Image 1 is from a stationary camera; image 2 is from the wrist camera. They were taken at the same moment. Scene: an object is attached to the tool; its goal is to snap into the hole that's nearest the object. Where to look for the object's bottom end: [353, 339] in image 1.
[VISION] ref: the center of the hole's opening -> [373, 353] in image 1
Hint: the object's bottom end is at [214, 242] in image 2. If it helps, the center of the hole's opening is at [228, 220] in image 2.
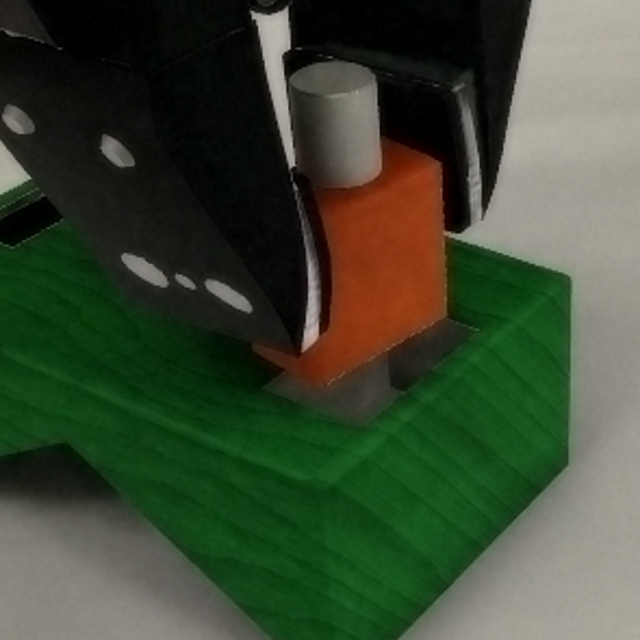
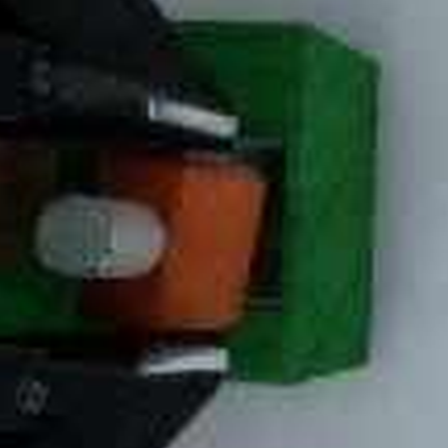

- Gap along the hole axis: 4 mm
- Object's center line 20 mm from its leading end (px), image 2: [144, 239]
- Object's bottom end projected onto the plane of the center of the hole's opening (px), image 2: [226, 242]

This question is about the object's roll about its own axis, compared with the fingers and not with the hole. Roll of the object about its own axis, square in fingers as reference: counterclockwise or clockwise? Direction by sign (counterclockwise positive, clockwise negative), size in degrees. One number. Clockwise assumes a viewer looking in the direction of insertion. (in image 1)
-10

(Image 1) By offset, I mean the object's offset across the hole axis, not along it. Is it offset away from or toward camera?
Toward
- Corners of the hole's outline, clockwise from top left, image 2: [179, 134], [283, 136], [277, 307], [174, 303]
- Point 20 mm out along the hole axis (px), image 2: [163, 215]
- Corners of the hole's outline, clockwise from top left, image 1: [257, 383], [383, 290], [482, 324], [362, 425]
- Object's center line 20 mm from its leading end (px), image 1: [342, 201]
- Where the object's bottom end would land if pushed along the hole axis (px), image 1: [355, 365]

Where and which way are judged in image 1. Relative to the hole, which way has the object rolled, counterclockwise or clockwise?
Clockwise

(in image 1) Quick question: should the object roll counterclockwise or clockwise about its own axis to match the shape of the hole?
Counterclockwise
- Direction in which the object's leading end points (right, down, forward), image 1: [0.00, 0.84, 0.55]
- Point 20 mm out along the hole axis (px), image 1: [364, 219]

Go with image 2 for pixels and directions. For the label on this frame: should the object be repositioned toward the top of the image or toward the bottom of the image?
Top

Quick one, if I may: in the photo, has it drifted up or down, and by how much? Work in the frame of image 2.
Down, 4 mm
